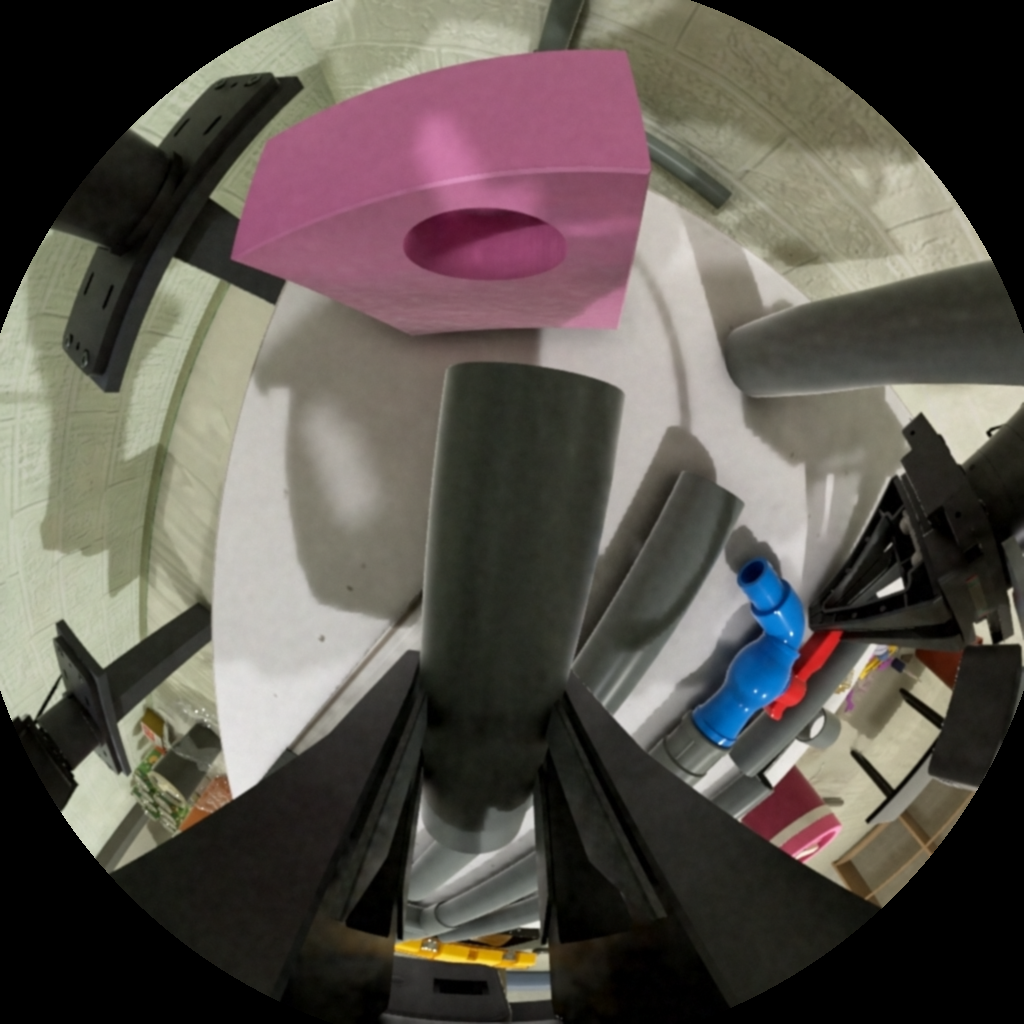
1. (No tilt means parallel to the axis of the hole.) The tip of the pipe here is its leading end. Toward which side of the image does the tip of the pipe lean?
Right
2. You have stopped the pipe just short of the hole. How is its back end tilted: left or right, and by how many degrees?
Left, 6°
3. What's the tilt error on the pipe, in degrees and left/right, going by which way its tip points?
6° right
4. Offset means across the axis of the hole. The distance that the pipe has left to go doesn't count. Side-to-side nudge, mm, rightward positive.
-9 mm
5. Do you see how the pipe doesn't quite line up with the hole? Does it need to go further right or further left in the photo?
It needs to go further left.
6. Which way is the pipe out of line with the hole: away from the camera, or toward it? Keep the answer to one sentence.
It is out of line toward the camera.
